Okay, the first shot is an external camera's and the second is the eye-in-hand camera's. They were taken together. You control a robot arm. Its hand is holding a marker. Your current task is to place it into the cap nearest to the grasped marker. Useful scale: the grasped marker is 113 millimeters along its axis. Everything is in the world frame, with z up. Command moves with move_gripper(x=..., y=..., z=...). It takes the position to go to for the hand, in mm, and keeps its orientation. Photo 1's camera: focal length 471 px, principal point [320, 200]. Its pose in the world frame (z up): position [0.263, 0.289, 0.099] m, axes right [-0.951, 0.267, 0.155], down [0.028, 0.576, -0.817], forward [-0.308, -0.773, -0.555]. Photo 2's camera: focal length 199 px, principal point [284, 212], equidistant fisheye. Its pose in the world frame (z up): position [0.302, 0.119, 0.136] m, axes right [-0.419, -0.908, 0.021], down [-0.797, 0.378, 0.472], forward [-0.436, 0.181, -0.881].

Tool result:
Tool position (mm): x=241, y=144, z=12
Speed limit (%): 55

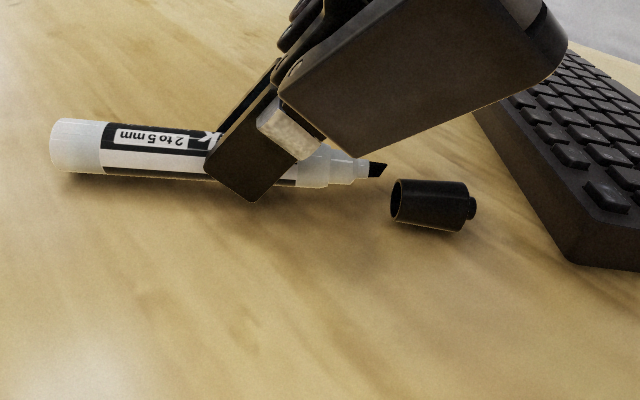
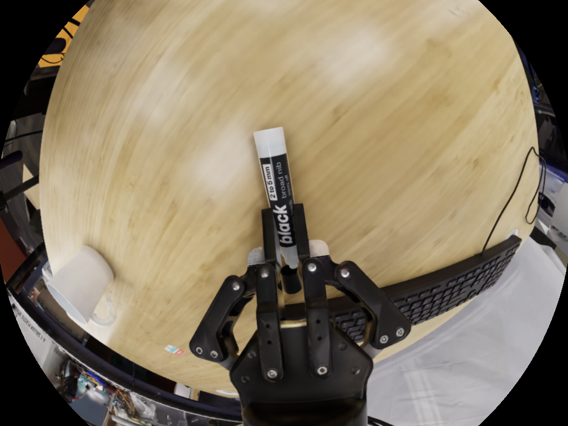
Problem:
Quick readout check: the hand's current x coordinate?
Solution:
241
